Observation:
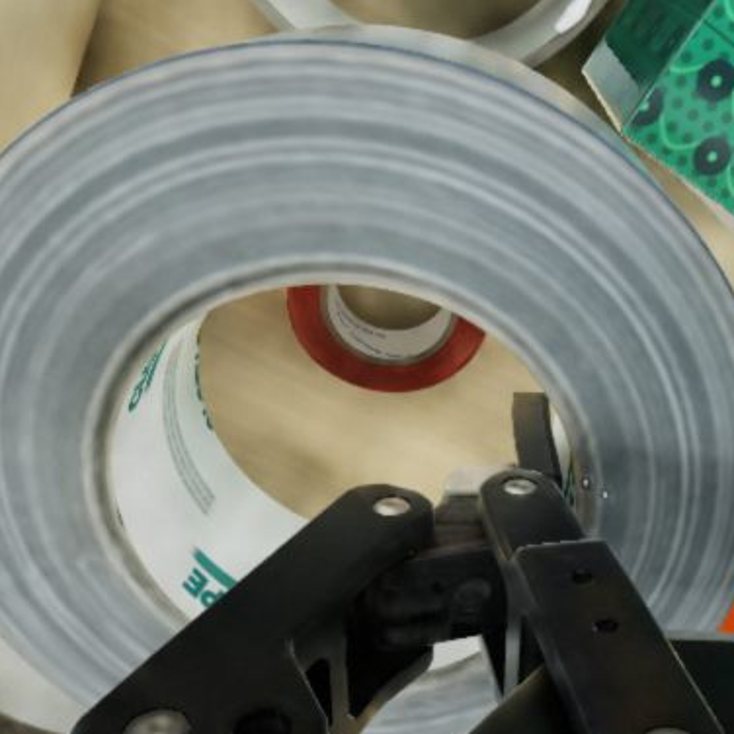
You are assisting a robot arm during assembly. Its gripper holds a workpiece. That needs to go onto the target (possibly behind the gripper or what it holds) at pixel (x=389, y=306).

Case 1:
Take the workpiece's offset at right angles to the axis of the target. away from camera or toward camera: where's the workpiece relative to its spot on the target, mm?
toward camera, 3.9 mm
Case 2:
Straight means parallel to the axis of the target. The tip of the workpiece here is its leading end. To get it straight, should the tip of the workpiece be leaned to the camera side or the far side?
Lean it 5° to the camera side.
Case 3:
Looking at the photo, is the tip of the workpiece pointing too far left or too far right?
It's pointing too far right.
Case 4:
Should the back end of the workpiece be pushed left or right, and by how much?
Right, 3°
